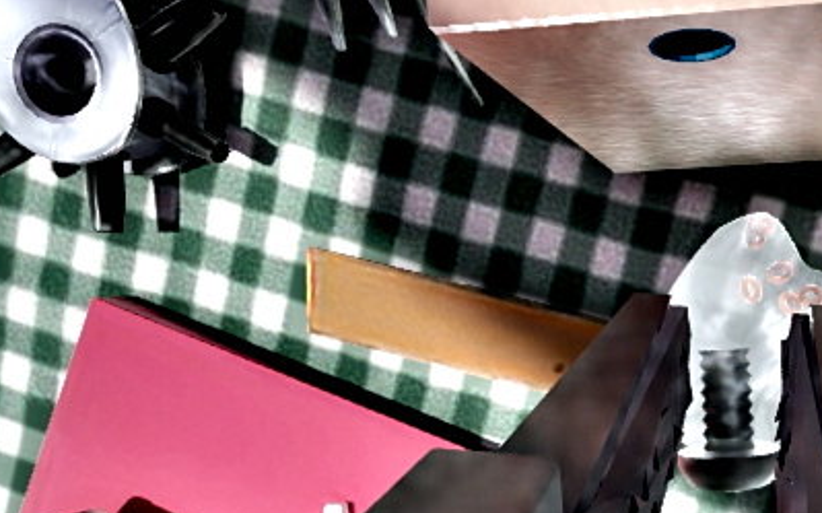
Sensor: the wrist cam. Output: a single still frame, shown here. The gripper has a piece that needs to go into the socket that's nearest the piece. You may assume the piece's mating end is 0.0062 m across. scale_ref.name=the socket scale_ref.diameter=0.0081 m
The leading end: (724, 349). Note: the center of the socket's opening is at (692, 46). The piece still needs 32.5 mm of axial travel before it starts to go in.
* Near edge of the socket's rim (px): (690, 30)
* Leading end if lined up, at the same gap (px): (706, 353)
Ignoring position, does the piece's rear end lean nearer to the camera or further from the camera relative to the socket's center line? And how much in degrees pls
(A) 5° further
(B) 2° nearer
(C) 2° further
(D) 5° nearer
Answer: D
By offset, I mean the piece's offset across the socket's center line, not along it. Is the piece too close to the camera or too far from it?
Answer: Too far
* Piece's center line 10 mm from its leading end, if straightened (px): (727, 435)
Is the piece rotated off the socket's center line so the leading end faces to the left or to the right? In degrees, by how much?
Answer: 1° left
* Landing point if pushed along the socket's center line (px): (711, 58)
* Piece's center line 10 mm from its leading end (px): (728, 436)
